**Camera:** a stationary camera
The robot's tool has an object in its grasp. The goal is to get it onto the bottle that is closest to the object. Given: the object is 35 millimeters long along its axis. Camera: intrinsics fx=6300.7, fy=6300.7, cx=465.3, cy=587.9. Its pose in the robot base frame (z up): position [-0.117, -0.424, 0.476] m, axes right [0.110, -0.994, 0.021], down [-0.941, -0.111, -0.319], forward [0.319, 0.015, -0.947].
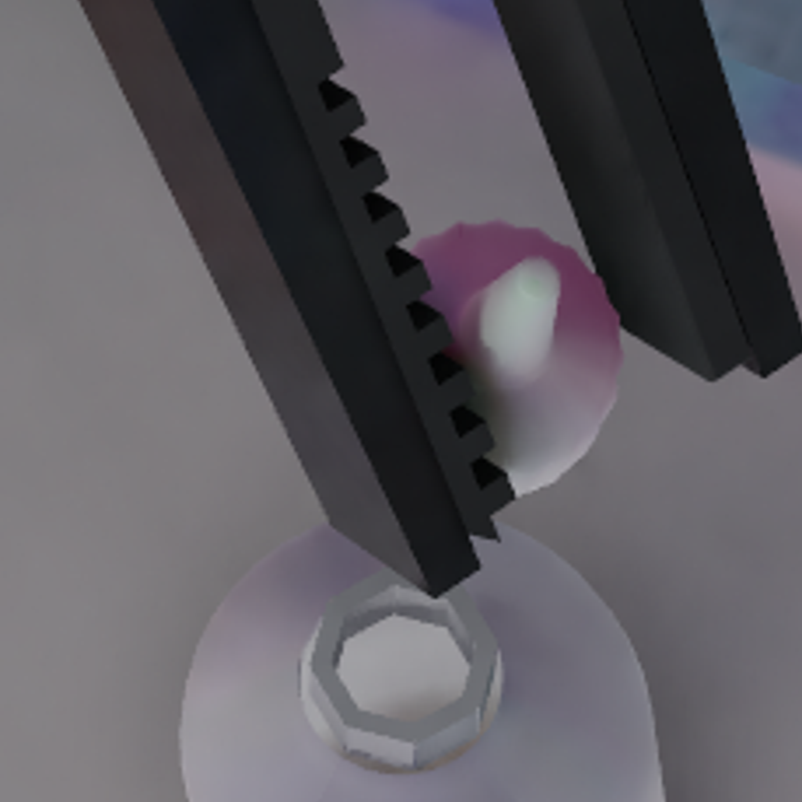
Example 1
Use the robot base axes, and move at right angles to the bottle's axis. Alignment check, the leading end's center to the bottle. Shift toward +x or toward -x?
-x

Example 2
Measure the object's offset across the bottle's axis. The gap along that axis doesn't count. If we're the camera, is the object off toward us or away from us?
away from us

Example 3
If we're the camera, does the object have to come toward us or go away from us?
toward us

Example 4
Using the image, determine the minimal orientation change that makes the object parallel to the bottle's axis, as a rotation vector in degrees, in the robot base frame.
[-6, 11, 0]

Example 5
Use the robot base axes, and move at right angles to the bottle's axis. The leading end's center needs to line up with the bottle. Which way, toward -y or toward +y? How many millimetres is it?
3.5 mm +y

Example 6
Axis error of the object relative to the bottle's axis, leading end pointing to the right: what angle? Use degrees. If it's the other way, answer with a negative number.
-5

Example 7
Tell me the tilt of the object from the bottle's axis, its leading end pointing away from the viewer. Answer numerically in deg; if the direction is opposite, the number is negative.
+11

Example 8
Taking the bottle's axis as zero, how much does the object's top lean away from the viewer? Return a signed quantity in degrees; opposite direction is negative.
-11
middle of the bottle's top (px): (404, 653)
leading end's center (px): (480, 372)
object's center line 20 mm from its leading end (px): (516, 319)
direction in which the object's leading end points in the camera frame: [-0.10, 0.13, 0.99]
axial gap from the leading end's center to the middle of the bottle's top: 34.4 mm
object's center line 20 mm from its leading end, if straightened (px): (488, 255)
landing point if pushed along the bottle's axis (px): (468, 550)
